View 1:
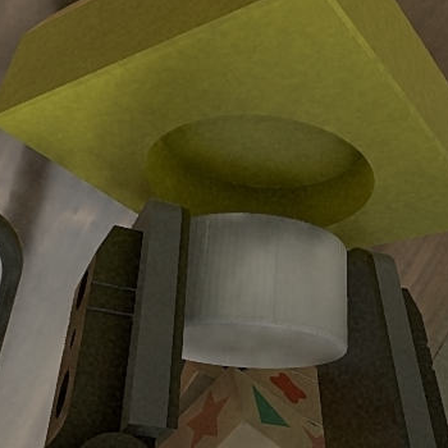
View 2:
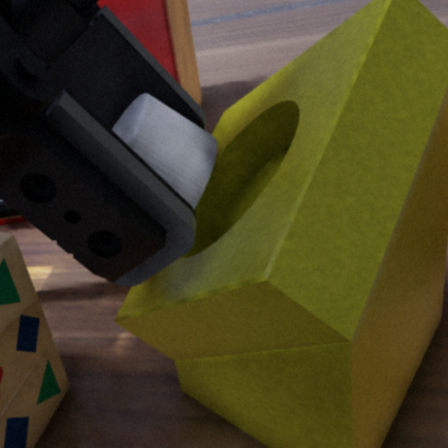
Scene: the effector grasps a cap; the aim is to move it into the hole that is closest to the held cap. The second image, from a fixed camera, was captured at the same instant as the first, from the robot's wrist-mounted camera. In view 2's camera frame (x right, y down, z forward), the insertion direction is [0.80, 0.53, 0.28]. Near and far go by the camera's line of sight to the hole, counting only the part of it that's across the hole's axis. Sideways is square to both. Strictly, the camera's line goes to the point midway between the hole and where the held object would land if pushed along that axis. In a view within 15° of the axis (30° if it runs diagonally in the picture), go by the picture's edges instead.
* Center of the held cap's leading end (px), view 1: (252, 249)
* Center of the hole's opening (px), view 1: (258, 182)
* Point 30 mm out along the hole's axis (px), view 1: (243, 348)
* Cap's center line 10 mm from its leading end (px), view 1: (248, 301)
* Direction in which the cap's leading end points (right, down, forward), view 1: [0.05, -0.84, 0.55]
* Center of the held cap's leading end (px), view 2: (170, 206)
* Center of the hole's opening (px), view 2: (230, 179)
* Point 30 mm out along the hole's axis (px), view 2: (125, 98)
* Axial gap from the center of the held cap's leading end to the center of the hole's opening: 7.5 mm
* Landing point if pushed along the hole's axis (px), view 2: (195, 224)
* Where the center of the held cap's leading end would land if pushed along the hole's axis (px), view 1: (255, 214)
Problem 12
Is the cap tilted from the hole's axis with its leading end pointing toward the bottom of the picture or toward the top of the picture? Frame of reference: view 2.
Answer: Up
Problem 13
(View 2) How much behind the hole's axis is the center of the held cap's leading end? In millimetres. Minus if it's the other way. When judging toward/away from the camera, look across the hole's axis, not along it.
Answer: 1.2
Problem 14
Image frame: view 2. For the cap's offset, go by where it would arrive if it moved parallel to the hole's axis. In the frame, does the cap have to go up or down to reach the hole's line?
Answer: It has to go up in the frame.
